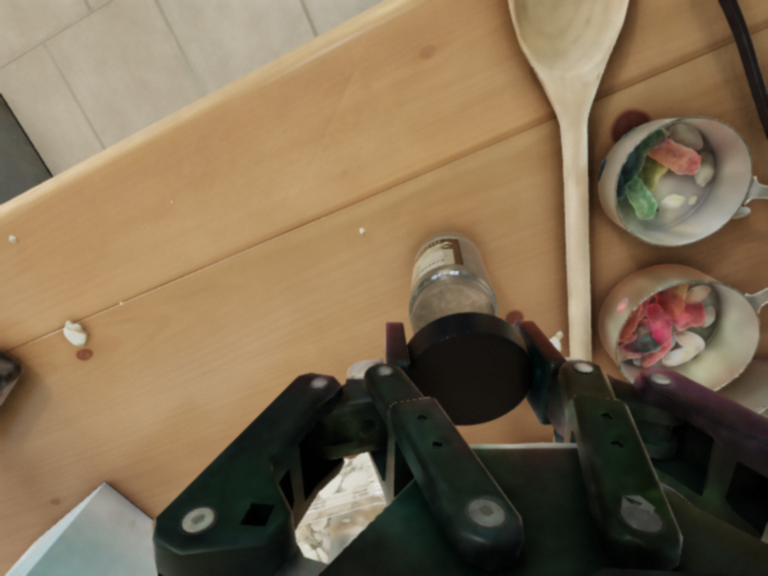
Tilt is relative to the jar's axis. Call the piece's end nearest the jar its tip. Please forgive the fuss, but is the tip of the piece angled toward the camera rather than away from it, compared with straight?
Yes
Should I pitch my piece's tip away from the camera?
Yes.
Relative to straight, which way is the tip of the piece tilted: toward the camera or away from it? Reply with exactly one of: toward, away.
toward
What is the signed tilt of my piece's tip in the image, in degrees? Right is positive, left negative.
-3.8°
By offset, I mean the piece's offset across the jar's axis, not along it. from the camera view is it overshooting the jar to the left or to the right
to the right
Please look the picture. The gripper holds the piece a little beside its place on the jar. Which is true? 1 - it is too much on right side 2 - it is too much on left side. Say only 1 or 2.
1
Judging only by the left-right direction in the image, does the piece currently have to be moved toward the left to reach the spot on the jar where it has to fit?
Yes
